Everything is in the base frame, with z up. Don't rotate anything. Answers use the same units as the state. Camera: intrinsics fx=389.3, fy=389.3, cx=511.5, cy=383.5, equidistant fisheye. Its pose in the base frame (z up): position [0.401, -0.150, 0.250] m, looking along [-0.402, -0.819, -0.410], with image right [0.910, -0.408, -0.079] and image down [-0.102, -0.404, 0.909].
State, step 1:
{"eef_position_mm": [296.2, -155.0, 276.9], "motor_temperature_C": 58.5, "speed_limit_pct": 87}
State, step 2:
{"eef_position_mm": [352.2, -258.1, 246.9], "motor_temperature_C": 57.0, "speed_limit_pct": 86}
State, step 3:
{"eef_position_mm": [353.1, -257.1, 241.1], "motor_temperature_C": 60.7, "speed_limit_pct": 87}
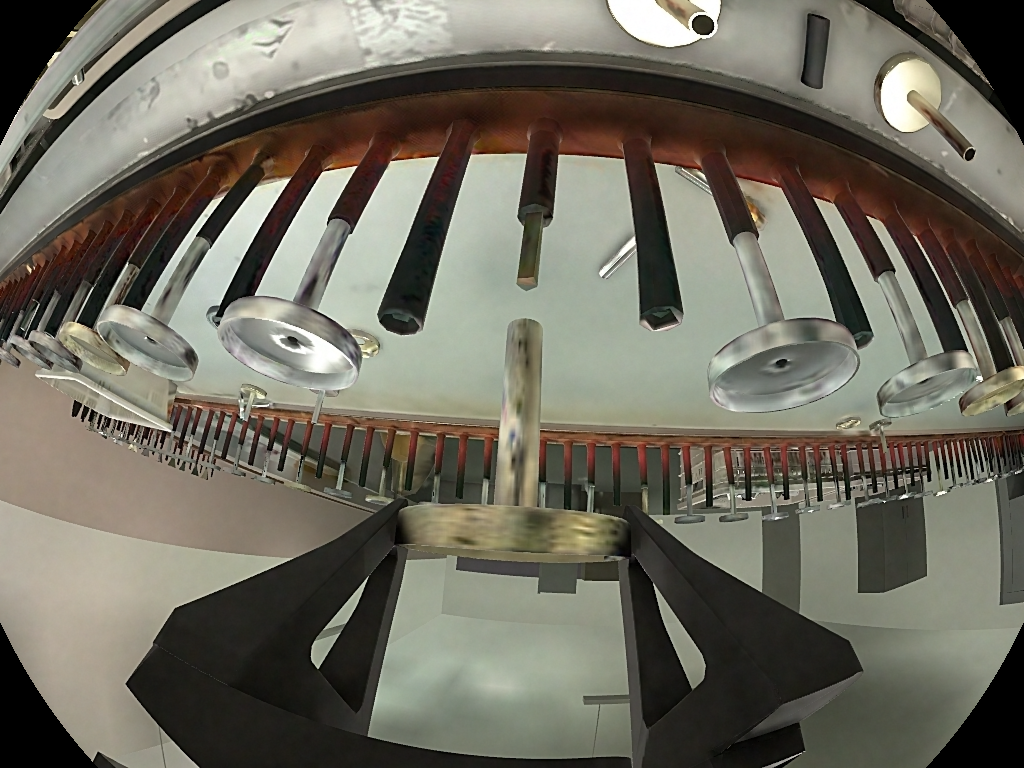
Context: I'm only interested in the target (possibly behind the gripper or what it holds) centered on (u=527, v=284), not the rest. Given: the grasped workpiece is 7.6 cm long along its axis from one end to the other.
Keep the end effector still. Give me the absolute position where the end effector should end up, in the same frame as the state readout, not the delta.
[353.1, -257.1, 241.1]

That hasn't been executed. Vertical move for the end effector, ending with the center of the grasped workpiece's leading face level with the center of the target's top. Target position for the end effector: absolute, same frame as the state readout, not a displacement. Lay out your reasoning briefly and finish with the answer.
Now at [353.1, -257.1, 241.1]
Move by [0.0, 0.0, -21.5]
x: 353.1 + 0.0 = 353.1
y: -257.1 + 0.0 = -257.1
z: 241.1 - 21.5 = 219.6
Answer: [353.1, -257.1, 219.6]
